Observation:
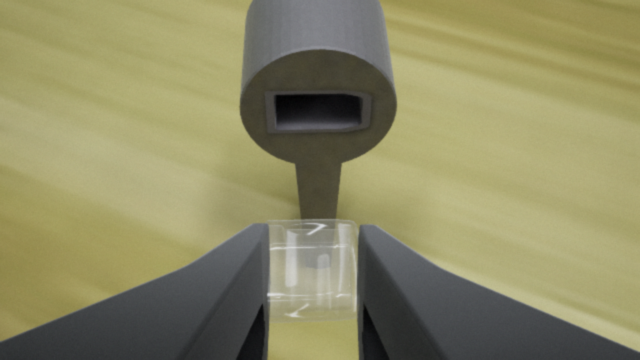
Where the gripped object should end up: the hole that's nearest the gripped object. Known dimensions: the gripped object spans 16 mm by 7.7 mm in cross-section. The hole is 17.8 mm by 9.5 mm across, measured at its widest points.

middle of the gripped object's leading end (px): (311, 228)
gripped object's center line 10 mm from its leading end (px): (312, 278)
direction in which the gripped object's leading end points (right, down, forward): [-0.01, -0.79, 0.61]
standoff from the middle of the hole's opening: 31.2 mm
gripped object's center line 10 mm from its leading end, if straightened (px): (313, 274)
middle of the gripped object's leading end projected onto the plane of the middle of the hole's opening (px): (308, 109)

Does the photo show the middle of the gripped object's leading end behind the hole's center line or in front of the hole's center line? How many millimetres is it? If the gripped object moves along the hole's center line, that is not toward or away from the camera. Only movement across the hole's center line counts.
0.7 mm in front

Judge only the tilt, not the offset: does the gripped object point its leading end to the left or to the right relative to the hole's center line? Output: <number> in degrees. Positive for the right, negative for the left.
1

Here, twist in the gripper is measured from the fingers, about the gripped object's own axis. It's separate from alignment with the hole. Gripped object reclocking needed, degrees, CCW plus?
-2°

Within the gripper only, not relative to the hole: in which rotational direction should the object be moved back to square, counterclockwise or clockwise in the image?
Clockwise

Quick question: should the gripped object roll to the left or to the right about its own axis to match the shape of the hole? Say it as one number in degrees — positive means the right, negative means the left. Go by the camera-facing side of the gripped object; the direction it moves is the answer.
2

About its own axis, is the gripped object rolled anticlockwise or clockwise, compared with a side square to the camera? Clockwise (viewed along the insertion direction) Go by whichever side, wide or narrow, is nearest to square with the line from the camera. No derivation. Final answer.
anticlockwise

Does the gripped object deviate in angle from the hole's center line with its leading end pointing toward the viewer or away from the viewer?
toward
